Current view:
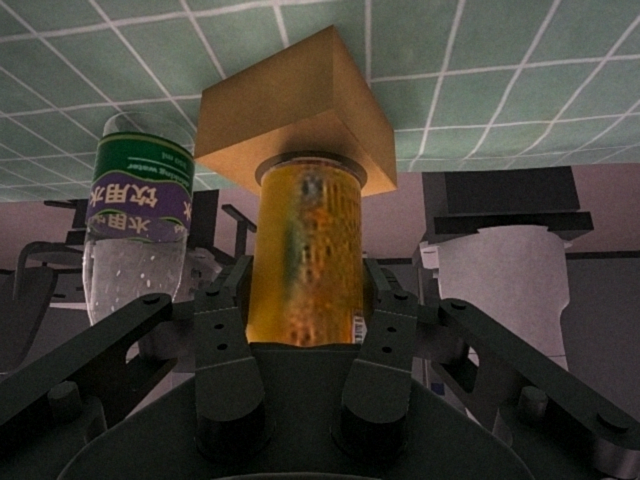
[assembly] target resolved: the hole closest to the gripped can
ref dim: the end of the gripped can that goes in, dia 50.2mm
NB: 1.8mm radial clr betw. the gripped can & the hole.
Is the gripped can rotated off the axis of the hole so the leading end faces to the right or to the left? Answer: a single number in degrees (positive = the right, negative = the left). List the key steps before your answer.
Leading end at x=311, y=185
50 mm back along its center line: x=307, y=284
If it were straight, that would be at x=309, y=284
The difference has a component of 2.3 px to the left
At about 2.19 px/mm, that's 2.3 / 2.19 = 1.1 mm
Its rear end leans asin(1.1 / 50) = 1° that way, so its leading end points to the right
Answer: 1
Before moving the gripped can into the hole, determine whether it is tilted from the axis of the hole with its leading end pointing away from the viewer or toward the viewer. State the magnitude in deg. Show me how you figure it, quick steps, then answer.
If it were straight, the gripped can would be seen about 64° from end-on
It's seen about 64° from end-on
Its rear end leans 64 - 64 = 0°
Answer: 0 degrees
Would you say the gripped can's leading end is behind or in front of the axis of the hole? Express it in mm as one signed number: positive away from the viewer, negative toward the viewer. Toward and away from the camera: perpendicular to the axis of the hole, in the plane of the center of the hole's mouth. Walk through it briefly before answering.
Leading end at x=311, y=185, hole at x=311, y=180
Gap along the axis ≈ 16.1 mm
Pushed straight in, it lands at x=312, y=156
Its miss has a component of 23.7 px toward the viewer
Scale that way ≈ 0.88 px/mm
Offset = 23.7 / 0.88 = 26.9 mm
Answer: -26.9
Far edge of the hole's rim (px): x=311, y=198
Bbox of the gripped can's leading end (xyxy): [260, 158, 362, 205]
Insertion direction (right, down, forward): [0.01, -0.96, 0.28]
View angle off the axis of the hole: 64 degrees
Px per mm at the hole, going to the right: 1.7
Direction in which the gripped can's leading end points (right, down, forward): [0.03, -0.96, 0.29]
